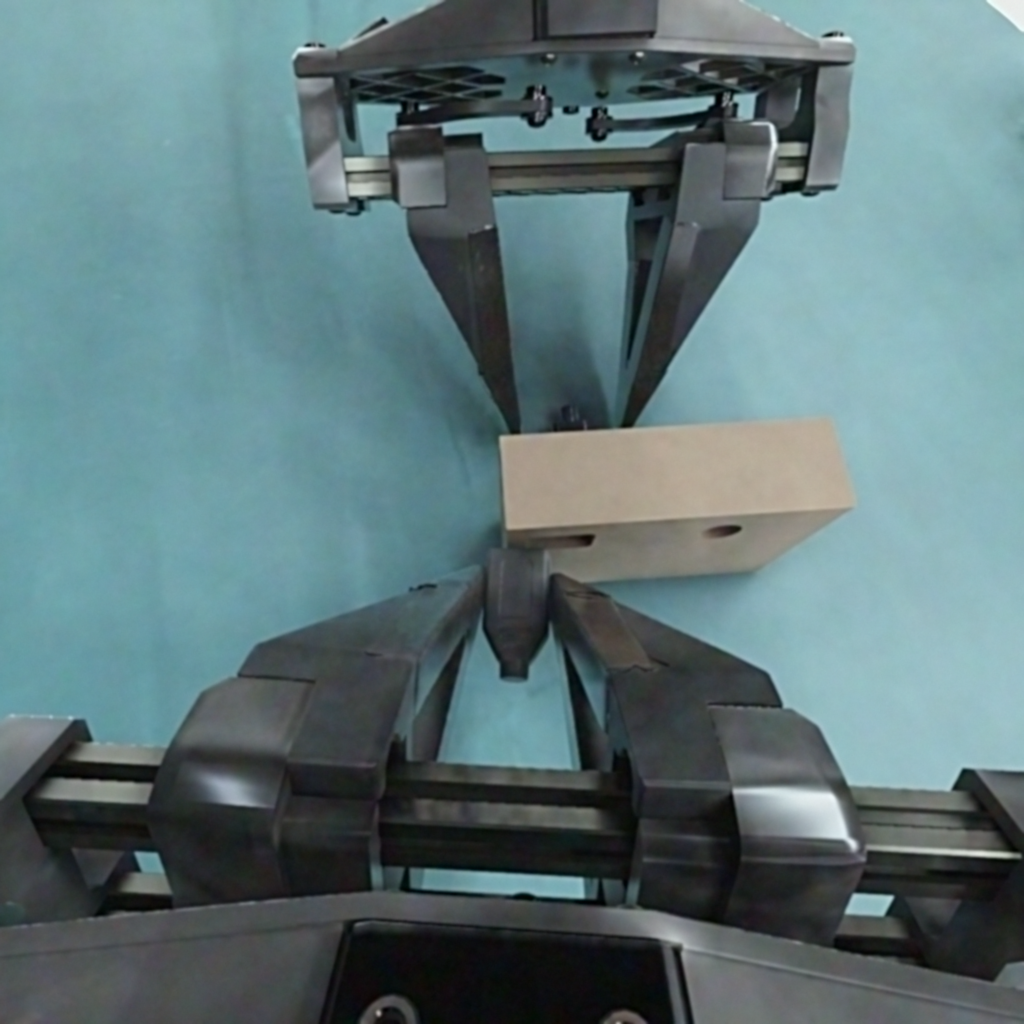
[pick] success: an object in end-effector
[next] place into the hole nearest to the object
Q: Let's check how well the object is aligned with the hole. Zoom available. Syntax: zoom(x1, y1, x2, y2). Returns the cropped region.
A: zoom(360, 480, 600, 720)
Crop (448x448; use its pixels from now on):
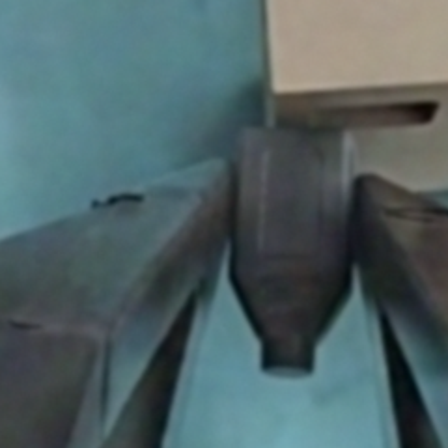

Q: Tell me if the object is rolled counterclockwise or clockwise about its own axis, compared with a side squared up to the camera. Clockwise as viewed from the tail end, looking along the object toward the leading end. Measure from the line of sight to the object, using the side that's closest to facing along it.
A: Counterclockwise

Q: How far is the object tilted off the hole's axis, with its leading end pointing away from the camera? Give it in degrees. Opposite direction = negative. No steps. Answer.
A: 7

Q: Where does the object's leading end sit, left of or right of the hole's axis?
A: Left

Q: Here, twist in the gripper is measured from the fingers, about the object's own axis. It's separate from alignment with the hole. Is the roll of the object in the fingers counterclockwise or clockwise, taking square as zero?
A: Counterclockwise

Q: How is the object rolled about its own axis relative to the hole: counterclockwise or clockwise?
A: Counterclockwise

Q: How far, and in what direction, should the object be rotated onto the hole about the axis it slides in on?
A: 6 degrees clockwise

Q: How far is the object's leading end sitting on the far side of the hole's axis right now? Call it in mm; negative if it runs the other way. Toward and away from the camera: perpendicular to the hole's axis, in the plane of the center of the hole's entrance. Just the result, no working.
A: 2.8

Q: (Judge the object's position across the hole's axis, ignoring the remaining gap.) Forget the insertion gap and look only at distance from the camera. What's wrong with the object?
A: Too far from the camera.

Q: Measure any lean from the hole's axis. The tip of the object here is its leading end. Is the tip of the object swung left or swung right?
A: It's swung right.

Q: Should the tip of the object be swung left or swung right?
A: It should be swung left.

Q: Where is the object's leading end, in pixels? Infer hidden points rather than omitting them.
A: x=297, y=137

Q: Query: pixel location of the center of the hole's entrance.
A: x=372, y=116

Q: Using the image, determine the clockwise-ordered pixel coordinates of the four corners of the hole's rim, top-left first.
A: x=308, y=108, x=442, y=100, x=430, y=124, x=306, y=132

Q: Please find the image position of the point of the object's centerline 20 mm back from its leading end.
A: x=292, y=266

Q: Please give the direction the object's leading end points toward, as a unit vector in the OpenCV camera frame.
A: [0.05, -0.89, 0.46]

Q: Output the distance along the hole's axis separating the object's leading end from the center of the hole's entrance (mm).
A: 1.3

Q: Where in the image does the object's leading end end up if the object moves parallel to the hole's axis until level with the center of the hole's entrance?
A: x=297, y=129

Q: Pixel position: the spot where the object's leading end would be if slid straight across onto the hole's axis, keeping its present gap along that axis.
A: x=372, y=125

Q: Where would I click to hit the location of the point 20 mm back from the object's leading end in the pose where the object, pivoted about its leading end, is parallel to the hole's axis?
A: x=308, y=269
